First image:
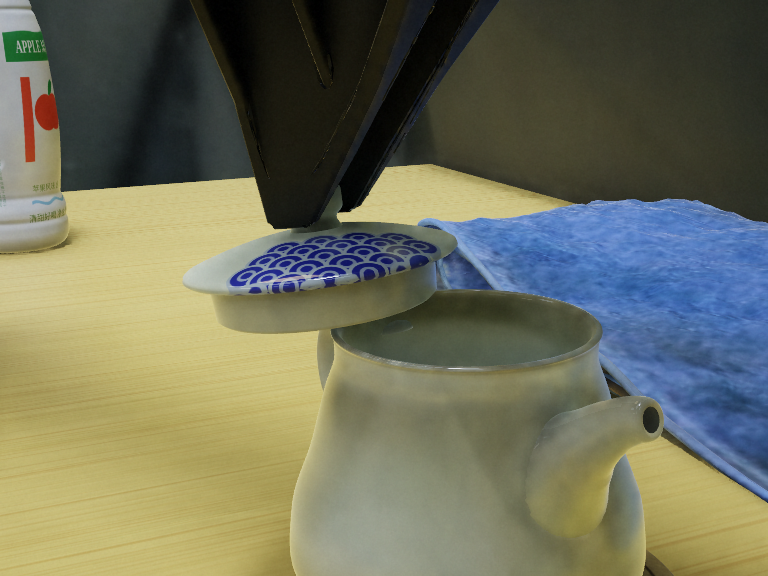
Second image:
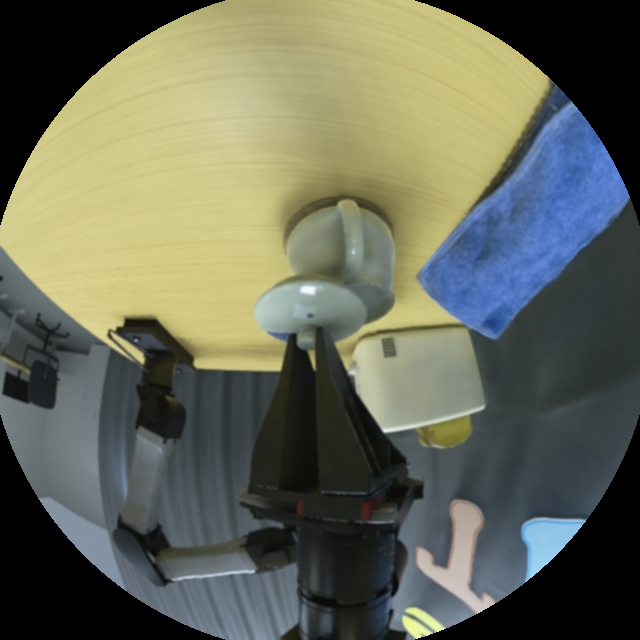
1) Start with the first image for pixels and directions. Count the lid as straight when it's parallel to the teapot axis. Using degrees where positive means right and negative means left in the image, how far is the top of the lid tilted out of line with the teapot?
-6°
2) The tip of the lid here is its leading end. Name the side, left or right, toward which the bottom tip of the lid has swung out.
right
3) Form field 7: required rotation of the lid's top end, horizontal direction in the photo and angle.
Right, 6°
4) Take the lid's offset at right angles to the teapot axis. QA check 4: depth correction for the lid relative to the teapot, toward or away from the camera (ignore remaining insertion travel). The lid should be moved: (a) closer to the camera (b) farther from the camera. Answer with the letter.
a
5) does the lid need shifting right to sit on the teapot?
yes
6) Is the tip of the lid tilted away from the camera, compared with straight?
No
